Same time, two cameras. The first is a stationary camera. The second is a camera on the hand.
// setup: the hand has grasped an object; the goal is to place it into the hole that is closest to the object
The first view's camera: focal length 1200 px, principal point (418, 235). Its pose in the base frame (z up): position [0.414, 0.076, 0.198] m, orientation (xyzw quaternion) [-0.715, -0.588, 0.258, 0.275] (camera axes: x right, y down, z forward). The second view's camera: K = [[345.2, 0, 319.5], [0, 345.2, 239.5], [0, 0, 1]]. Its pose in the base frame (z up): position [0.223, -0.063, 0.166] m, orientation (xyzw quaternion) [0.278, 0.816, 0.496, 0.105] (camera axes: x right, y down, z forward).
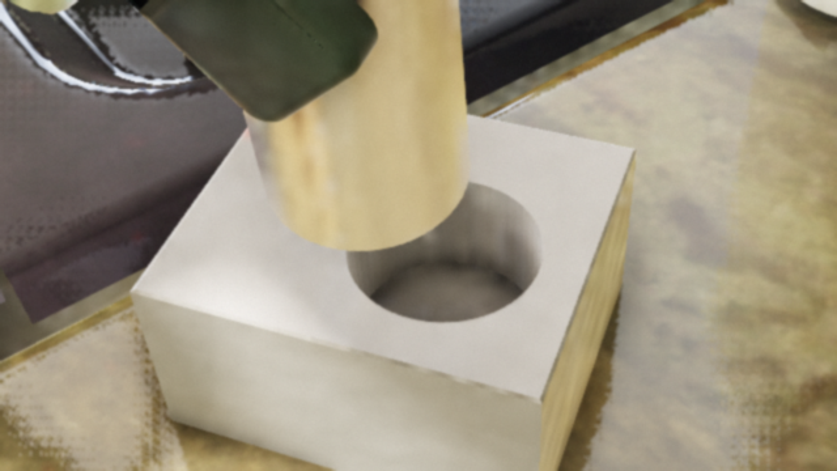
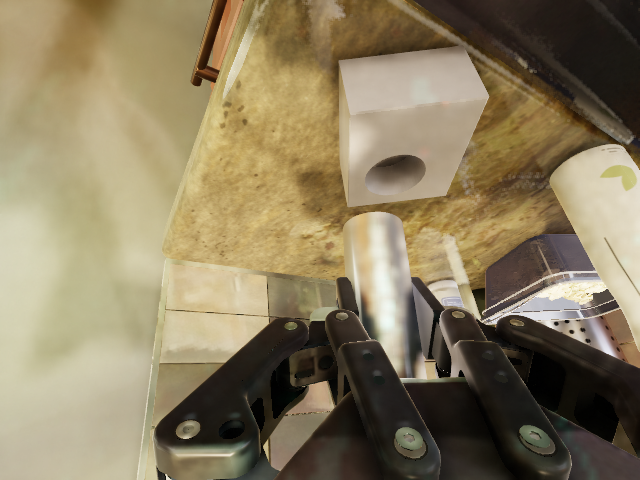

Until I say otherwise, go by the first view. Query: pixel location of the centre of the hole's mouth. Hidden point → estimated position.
(444, 247)

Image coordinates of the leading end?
(367, 173)

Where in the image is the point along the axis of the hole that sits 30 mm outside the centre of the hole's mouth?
(438, 121)

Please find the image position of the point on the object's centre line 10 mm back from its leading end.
(360, 126)

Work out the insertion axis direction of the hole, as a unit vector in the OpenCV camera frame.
[0.05, 0.70, 0.72]

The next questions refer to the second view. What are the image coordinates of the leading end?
(372, 227)

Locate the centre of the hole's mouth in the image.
(394, 176)

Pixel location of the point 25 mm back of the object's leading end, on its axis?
(376, 271)

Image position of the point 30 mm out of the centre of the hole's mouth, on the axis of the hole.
(406, 219)

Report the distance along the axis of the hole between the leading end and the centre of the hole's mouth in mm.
34.7 mm

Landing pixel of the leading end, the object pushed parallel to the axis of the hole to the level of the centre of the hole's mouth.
(361, 176)

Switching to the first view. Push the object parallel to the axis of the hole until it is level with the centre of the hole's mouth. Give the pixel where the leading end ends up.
(382, 321)

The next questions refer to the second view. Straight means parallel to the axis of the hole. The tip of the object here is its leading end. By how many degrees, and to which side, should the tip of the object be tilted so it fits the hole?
5° to the left

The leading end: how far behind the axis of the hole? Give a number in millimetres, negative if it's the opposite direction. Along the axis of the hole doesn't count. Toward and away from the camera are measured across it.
-8.6

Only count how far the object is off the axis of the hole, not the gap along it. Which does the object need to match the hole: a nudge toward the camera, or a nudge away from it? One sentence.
It needs a nudge away from the camera.

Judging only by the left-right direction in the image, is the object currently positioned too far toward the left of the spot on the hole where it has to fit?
Yes

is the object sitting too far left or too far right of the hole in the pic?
too far left

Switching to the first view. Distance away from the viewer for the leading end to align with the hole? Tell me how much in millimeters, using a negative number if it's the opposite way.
16.5

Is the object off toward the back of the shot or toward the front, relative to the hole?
Toward the front
